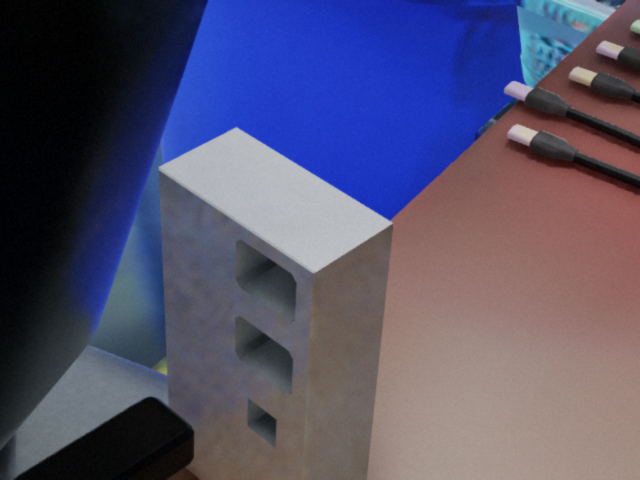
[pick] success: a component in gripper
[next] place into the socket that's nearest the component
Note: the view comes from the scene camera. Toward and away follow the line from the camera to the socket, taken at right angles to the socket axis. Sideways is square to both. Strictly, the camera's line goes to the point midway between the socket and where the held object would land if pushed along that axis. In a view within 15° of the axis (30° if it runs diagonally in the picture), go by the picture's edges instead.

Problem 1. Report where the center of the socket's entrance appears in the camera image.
(263, 355)
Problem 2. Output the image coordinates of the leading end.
(175, 425)
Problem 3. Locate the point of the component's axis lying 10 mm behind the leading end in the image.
(140, 447)
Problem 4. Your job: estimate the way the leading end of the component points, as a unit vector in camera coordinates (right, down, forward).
[0.70, -0.41, 0.59]
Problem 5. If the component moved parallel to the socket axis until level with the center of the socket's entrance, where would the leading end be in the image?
(262, 366)
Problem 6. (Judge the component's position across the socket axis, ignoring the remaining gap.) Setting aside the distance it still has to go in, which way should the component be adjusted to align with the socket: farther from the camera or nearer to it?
Nearer
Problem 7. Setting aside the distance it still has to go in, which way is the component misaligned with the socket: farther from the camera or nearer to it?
Farther
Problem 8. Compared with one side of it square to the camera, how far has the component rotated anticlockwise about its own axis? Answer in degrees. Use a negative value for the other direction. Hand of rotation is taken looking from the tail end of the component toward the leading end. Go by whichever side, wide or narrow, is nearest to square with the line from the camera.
35
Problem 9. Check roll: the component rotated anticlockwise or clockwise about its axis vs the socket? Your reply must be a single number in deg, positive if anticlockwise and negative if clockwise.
-1
